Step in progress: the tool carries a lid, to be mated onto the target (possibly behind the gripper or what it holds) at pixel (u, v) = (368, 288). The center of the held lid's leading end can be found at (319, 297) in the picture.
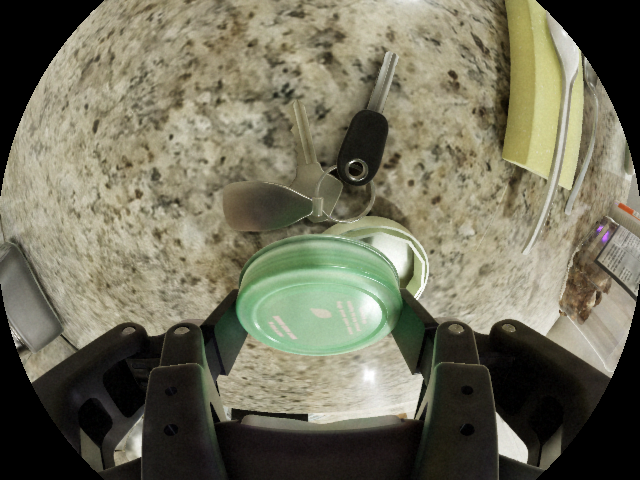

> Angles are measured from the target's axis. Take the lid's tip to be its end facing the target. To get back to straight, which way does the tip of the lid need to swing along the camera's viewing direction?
Away from the camera
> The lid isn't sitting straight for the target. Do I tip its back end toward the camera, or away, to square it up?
Toward
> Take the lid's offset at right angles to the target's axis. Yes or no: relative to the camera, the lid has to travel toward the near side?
No
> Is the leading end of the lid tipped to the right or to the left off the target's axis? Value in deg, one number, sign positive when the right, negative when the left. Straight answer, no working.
+3.9
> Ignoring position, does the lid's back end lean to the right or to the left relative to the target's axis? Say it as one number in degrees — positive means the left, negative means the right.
+3.9
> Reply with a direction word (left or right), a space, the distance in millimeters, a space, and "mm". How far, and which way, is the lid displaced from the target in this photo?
left 23.8 mm
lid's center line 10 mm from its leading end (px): (319, 316)
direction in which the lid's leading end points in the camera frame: [-0.01, -0.62, 0.79]
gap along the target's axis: 8.4 mm
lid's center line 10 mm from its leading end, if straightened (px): (320, 313)
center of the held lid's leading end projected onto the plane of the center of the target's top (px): (318, 286)
